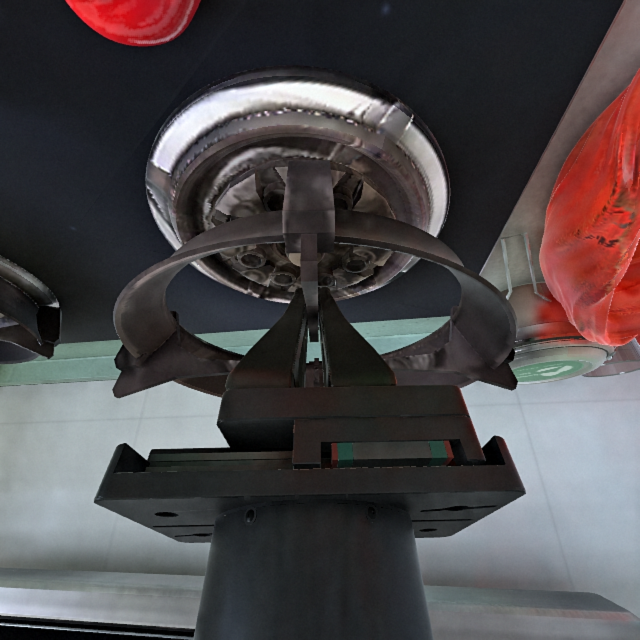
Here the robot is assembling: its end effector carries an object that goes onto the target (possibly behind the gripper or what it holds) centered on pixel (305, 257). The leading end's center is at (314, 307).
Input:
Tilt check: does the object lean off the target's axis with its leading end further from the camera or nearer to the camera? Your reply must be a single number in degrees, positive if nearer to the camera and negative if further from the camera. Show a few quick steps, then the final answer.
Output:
If it were straight, the object would be seen about 61° from end-on
It's seen about 61° from end-on
Its tail end leans 61 - 61 = 0°
So: 0
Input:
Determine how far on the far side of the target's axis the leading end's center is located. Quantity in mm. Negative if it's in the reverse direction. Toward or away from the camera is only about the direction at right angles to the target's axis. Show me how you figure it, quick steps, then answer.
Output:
Leading end at (314, 307), target at (305, 257)
Gap along the axis ≈ 44.6 mm
Pushed straight on, it lands at (314, 259)
Its miss has a component of 1.9 px further from the camera
Scale that way ≈ 0.77 px/mm
Offset = 1.9 / 0.77 = 2.5 mm
So: 2.5
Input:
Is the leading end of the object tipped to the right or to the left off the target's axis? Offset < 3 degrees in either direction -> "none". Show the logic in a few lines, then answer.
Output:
Leading end at (314, 307)
50 mm back along its center line: (315, 372)
If it were straight, that would be at (314, 373)
The difference has a component of 1.0 px to the right
At about 1.49 px/mm, that's 1.0 / 1.49 = 0.7 mm
Its tail end leans asin(0.7 / 50) = 1° that way, so its leading end points to the left
So: none
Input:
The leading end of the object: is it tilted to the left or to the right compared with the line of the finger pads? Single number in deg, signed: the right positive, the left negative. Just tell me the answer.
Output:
0
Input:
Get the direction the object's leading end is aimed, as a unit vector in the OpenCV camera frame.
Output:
[-0.02, -0.89, 0.46]
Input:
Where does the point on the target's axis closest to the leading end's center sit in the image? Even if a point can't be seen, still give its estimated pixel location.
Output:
(304, 306)
